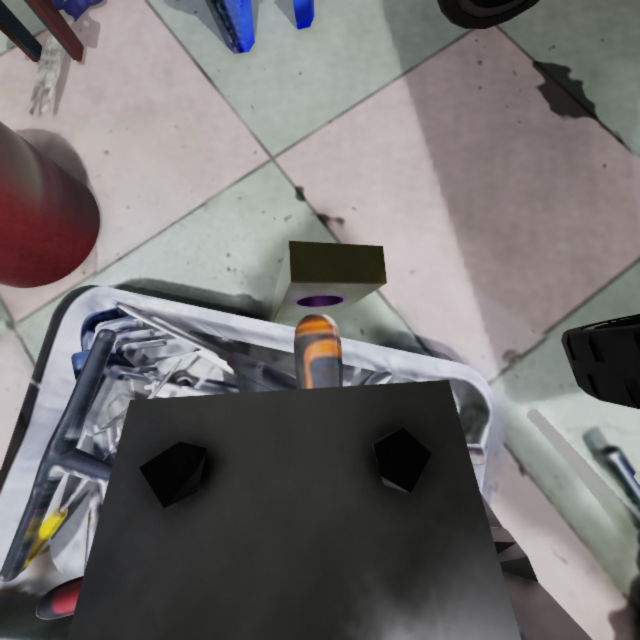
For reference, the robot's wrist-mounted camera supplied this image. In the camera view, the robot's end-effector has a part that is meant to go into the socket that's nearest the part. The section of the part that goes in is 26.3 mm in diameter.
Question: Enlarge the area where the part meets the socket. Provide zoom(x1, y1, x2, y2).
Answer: zoom(250, 260, 380, 390)
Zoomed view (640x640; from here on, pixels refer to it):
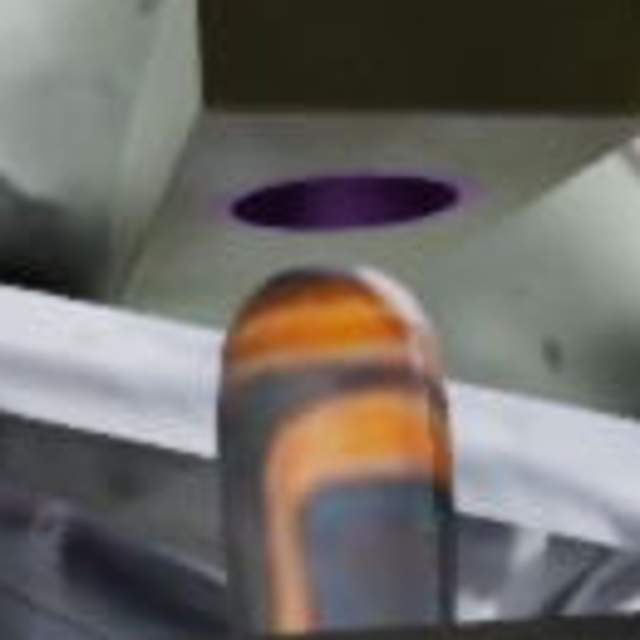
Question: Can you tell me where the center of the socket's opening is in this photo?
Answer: [345, 205]
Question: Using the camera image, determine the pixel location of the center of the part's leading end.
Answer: [324, 272]
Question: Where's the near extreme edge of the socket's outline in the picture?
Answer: [344, 176]
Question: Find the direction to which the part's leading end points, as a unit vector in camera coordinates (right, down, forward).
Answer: [-0.06, -0.96, 0.26]
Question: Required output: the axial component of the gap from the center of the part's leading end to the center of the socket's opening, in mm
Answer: 8.3
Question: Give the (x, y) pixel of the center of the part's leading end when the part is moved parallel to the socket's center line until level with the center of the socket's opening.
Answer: [320, 206]
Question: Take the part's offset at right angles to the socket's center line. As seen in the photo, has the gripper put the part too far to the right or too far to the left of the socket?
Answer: It has put it too far to the left.
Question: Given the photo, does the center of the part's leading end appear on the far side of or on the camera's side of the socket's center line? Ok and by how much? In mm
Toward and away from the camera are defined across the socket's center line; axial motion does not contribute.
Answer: Can't tell exactly from this view: probably between 7.0 mm to the camera's side and 5.0 mm to the far side. I'd look again from closer, or from another side.
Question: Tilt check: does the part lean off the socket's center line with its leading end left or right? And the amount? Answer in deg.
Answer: 0°
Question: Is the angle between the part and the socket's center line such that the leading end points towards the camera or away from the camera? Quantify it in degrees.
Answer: 6° away
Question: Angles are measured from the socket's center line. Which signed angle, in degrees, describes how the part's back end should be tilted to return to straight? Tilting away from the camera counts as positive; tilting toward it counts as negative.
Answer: +6°
